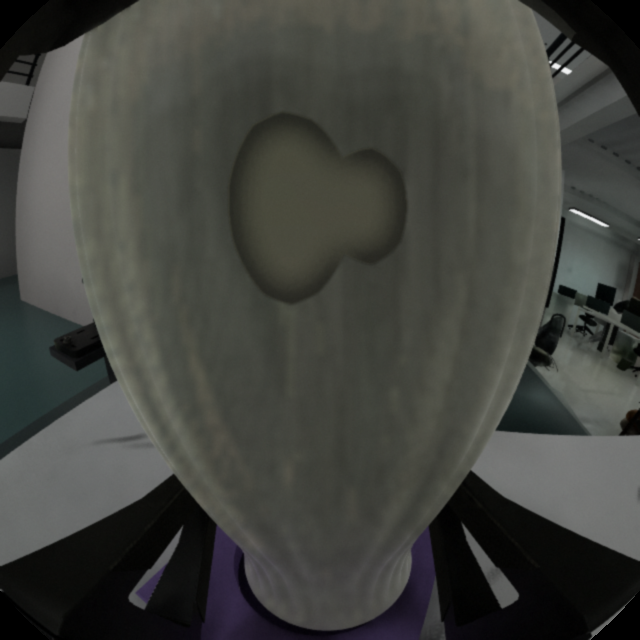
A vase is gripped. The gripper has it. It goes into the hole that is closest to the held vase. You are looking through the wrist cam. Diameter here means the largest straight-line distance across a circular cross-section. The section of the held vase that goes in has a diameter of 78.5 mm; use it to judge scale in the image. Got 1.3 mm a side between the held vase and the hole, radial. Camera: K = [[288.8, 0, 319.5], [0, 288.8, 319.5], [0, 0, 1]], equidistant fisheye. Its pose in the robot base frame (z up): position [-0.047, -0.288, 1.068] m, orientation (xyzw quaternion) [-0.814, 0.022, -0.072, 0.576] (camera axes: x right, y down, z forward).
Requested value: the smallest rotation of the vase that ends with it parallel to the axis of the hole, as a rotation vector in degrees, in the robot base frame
[1, 7, 0]
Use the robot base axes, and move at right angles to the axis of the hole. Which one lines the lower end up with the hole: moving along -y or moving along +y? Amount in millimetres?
+y, 0.1 mm
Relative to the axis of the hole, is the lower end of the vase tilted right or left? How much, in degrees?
right, 7 degrees
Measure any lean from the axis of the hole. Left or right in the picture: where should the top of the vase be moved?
Right
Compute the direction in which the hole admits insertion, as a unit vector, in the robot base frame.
[0.00, 0.00, -1.00]
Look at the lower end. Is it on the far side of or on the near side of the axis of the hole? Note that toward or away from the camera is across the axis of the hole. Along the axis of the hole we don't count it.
far side
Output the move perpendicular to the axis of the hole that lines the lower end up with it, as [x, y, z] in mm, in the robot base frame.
[-3.9, 0.1, 0.0]
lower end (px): [327, 556]
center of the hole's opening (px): [318, 560]
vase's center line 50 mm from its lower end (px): [326, 502]
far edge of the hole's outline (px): [335, 501]
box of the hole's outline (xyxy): [233, 498, 400, 635]
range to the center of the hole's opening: 15.6 cm
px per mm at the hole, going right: 2.1
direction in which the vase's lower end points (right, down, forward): [0.03, 0.95, 0.32]
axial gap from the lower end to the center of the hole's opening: 4.9 mm
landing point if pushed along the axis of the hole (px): [326, 560]
